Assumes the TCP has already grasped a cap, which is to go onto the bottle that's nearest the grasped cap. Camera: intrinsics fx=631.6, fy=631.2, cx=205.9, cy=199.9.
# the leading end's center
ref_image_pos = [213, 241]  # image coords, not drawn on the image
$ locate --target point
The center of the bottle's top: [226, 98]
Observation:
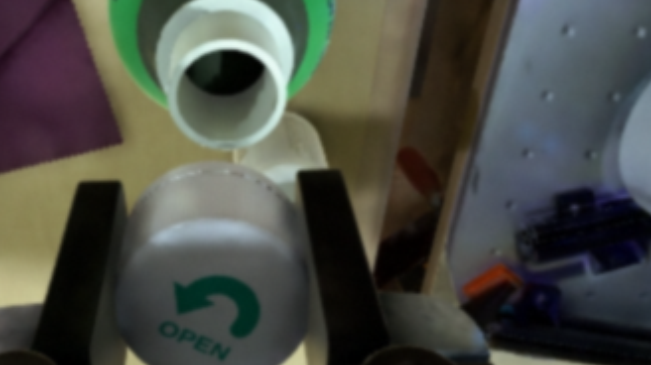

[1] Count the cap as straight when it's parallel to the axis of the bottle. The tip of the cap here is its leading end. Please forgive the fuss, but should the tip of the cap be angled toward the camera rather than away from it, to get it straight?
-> Yes

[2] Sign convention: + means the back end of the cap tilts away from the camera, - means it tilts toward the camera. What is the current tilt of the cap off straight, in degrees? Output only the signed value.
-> -8

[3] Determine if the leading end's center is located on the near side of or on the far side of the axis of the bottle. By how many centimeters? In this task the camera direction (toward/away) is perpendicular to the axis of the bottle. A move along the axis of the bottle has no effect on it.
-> Far side, 1.2 cm
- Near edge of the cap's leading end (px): [209, 160]
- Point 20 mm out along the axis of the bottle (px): [229, 143]
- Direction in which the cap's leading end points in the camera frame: [0.01, -0.42, 0.91]
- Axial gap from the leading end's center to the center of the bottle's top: 3.4 cm
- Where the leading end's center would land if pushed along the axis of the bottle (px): [212, 147]
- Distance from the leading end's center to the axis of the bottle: 1.2 cm
